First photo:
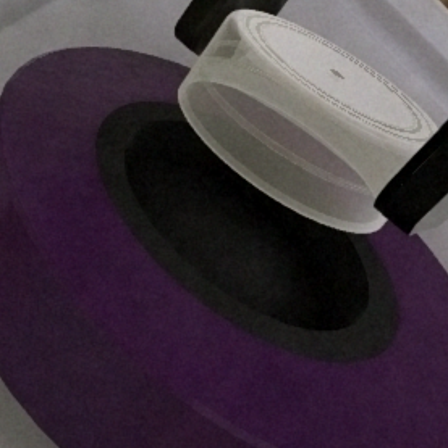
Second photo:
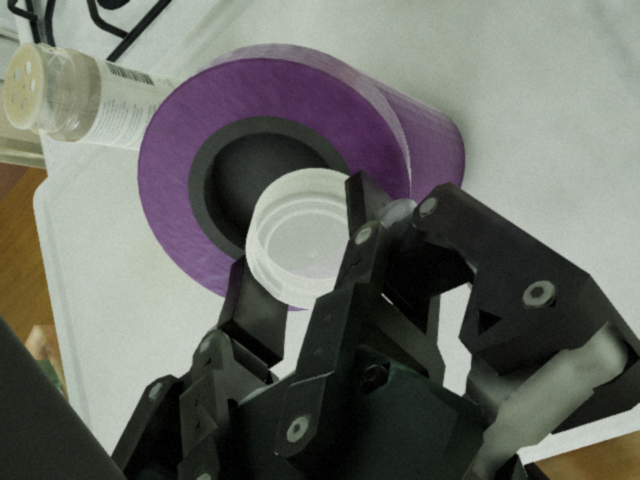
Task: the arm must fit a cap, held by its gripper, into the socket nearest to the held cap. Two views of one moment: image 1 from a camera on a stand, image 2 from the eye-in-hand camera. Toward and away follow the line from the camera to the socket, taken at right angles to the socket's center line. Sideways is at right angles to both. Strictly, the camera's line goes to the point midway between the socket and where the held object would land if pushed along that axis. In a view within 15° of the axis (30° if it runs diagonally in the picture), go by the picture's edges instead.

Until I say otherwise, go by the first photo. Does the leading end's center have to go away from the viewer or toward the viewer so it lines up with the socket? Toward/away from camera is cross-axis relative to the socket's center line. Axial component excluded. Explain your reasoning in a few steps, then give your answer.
The first photo: leading end at (278, 149), socket at (245, 212)
The second photo: leading end at (316, 227), socket at (271, 198)
Let g be the gap along the axis, d the offset away from the first photo's camera, and s the offset to the right in the first photo
s ≈ -2.6 mm
In the first photo it looks 13.5 mm out along the axis: 0.88 g + 0.48 d = 13.5
In the second photo it looks 18.1 mm across the axis (right is positive): 0.99 d - 0.14 s = 18.1
Solving: g = 5.6 mm, d = 17.9 mm
Answer: toward
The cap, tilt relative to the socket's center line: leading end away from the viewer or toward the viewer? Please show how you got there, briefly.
If it were straight, the cap would be seen about 66° from end-on
It's seen about 70° from end-on
Its back end leans 70 - 66 = 4° away from the viewer, so its leading end points toward the viewer
Answer: toward
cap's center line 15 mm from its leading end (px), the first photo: (326, 87)
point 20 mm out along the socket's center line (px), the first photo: (314, 129)
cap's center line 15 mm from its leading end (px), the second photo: (314, 250)
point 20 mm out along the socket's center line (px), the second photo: (259, 225)
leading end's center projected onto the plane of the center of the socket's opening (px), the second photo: (318, 220)
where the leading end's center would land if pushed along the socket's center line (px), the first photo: (262, 169)
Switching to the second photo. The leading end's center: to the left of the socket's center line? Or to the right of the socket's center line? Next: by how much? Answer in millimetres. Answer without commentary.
right, 18.0 mm
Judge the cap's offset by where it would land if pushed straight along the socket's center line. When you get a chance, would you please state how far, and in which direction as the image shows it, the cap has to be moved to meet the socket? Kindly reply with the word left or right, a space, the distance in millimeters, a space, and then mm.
left 18.0 mm
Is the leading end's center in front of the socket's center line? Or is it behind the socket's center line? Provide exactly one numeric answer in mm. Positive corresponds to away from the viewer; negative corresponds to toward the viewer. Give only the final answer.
+1.6
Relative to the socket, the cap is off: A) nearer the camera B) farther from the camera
B
